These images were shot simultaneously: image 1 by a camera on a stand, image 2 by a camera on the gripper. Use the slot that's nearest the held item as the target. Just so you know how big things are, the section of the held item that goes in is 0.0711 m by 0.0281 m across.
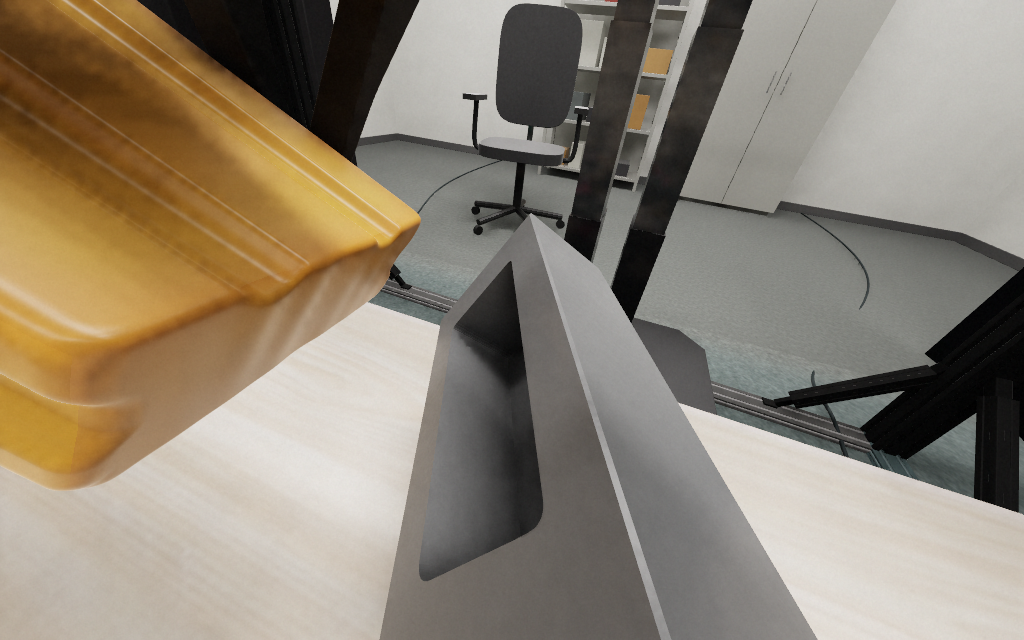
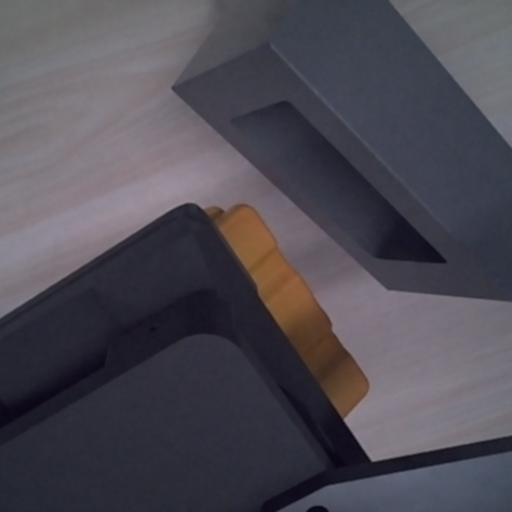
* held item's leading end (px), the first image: x=325, y=308
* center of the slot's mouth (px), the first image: x=477, y=377
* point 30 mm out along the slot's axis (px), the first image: x=359, y=319
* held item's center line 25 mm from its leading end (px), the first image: x=200, y=225
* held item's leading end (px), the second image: x=292, y=293
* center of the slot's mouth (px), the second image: x=337, y=191
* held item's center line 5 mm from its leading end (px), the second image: x=280, y=304
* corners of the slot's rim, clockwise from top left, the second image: x=225, y=119, x=287, y=99, x=450, y=264, x=375, y=260
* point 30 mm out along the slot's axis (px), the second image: x=290, y=269
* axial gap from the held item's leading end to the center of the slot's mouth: 36.3 mm
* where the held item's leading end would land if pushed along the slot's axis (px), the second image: x=349, y=198
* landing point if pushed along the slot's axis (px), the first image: x=481, y=384
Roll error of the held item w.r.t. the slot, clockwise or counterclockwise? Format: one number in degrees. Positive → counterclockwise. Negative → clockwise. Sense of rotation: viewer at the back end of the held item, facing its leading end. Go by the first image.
1
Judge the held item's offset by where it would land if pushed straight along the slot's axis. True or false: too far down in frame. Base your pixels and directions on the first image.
True
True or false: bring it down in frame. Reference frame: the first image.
False
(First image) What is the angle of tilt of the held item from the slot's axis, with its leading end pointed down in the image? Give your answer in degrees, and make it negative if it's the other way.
8
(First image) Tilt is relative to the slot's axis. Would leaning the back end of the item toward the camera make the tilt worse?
No
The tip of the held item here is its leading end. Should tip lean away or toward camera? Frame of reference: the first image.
away
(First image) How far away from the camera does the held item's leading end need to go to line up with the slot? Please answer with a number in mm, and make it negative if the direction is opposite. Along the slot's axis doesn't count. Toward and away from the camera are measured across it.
4.1
